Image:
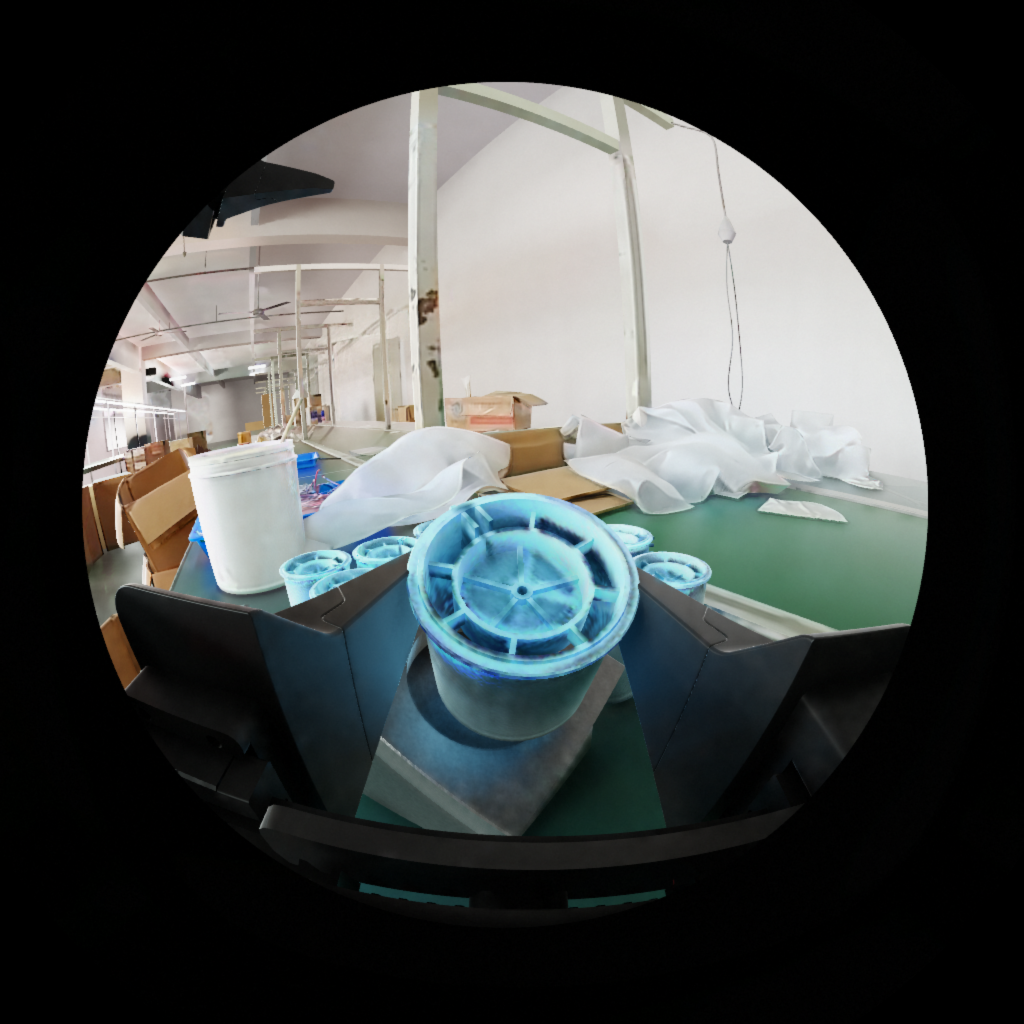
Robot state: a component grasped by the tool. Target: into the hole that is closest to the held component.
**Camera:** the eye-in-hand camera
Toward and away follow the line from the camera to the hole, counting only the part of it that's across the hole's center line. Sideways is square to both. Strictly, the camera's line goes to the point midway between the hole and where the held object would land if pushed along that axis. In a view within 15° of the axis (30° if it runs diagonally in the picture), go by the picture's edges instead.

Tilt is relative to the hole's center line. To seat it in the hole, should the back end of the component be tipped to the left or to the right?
right

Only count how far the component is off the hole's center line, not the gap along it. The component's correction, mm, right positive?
-7.2 mm

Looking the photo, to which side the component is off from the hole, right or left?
Right
